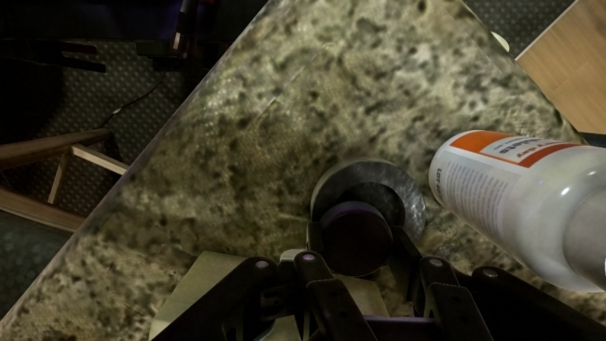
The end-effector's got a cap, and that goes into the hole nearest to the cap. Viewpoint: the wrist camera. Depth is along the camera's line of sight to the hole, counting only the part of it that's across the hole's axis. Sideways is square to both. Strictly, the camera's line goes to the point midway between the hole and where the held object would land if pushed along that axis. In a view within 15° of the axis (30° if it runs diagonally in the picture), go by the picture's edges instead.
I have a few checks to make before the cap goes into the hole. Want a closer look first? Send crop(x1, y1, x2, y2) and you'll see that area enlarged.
crop(250, 110, 450, 310)
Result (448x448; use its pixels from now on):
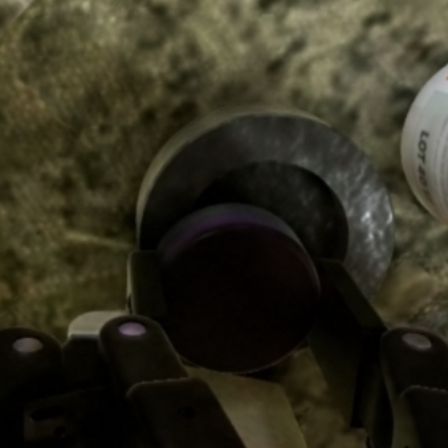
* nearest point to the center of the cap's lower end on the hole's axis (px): [267, 242]
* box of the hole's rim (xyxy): [184, 161, 348, 315]

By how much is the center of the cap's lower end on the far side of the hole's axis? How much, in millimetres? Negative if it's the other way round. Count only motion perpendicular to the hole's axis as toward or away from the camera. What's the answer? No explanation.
4.1
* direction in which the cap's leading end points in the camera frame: [-0.02, -0.27, 0.96]
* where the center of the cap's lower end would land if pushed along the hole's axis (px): [226, 273]

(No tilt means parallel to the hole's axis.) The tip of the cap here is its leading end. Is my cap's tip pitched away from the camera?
No.

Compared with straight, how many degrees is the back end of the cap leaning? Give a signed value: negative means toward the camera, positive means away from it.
+4°
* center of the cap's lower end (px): [227, 275]
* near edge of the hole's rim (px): [234, 168]
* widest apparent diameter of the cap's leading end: 158 px
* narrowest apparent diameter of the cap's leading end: 141 px
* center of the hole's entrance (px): [266, 240]
